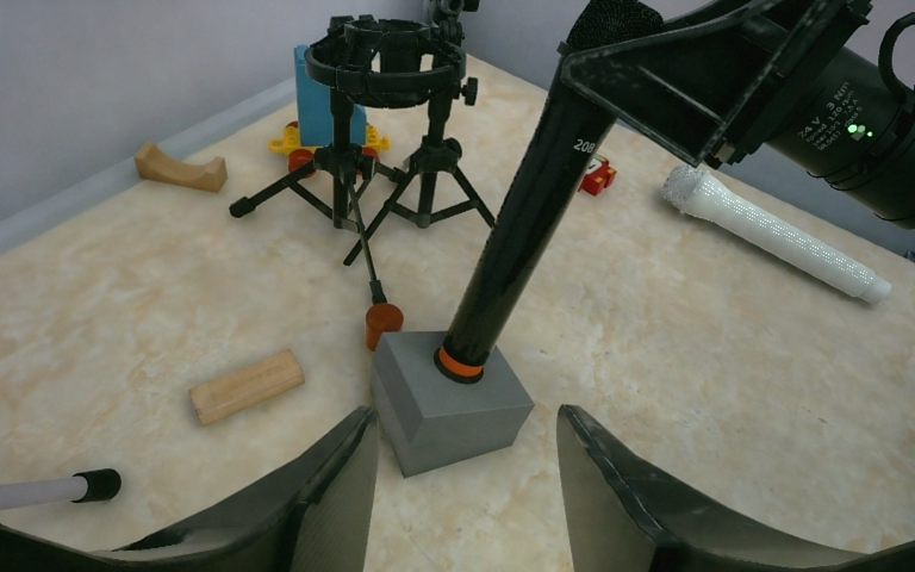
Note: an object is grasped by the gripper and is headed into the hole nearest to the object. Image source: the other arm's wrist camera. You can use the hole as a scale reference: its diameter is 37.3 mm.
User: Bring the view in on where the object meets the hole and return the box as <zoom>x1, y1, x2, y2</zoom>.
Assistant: <zoom>370, 190, 600, 420</zoom>
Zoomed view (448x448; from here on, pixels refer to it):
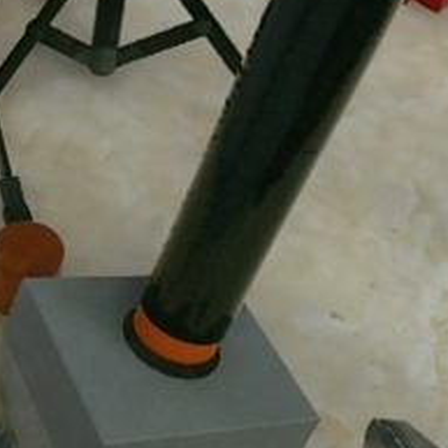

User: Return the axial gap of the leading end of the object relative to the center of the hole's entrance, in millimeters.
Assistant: 1.4

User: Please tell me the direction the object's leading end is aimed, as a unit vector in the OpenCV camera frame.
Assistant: [-0.36, 0.81, 0.47]

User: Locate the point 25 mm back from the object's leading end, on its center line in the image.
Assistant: [199, 280]

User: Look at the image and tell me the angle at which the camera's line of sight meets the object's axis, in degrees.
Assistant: 55.7

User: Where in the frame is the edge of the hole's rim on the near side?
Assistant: [156, 371]

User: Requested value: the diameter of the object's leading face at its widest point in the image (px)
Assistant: 88

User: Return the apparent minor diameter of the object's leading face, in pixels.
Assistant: 49

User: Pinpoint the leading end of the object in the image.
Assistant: [173, 335]

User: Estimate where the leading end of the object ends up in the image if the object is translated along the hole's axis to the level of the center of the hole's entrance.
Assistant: [172, 337]

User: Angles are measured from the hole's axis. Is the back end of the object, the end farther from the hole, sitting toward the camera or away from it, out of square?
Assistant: Away from it

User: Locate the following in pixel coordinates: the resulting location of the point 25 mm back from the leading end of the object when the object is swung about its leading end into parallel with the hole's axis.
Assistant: [199, 283]

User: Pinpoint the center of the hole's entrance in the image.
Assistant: [171, 340]
